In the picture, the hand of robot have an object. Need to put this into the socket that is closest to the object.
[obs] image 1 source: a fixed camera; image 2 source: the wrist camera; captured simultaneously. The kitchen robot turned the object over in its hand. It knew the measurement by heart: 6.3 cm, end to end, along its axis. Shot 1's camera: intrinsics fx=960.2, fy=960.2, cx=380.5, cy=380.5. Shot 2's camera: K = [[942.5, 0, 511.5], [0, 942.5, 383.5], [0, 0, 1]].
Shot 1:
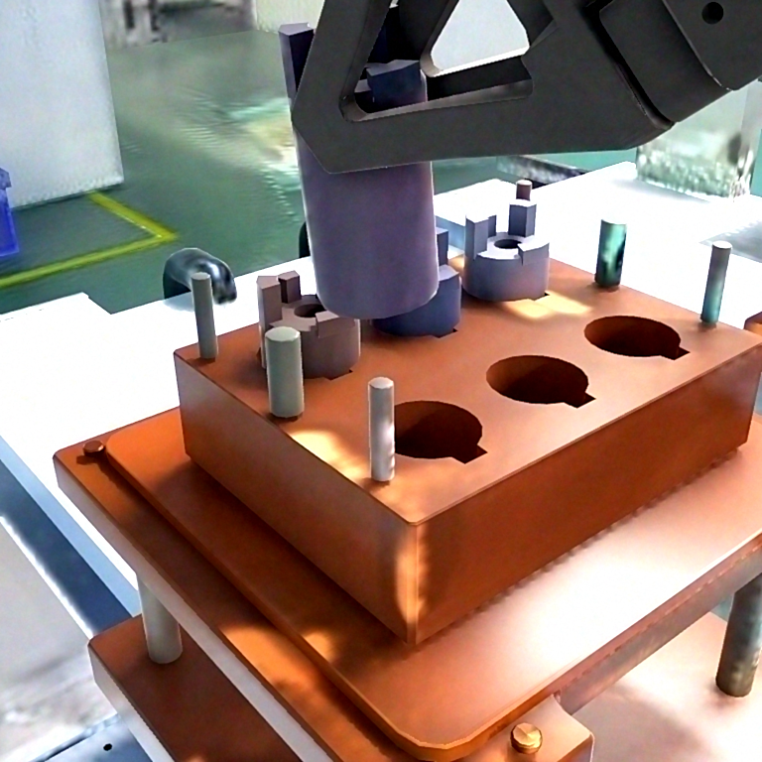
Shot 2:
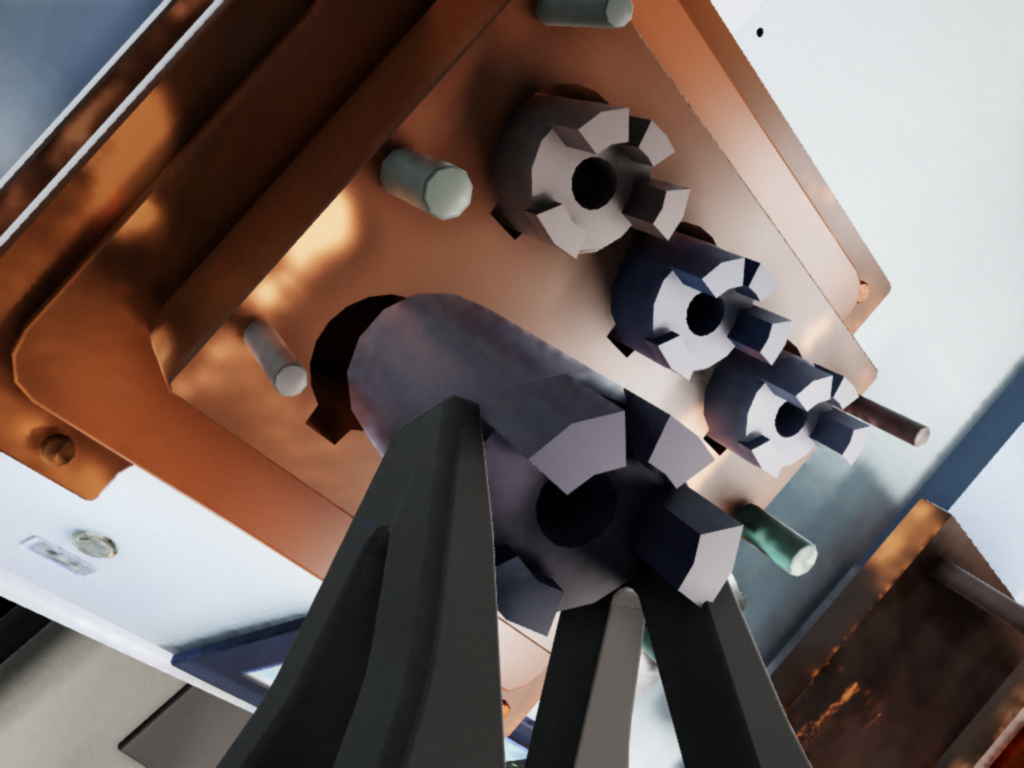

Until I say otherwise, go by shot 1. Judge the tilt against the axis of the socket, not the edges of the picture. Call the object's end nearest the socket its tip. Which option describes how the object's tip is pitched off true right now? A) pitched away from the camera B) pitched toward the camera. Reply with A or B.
A
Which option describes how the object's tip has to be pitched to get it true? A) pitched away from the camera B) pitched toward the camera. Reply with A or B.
B
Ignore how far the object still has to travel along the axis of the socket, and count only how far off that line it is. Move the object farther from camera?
Yes
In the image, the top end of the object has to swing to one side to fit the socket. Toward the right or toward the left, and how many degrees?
Toward the right, 4.5°
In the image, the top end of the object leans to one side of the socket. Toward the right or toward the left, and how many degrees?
Toward the left, 4.5°
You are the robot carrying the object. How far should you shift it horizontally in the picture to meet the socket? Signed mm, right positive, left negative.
+14 mm
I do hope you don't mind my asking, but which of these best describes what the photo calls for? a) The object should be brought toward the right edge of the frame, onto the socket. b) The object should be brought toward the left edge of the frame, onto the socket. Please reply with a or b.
a
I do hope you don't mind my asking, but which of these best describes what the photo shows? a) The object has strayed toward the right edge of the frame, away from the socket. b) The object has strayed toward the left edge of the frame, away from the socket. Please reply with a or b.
b
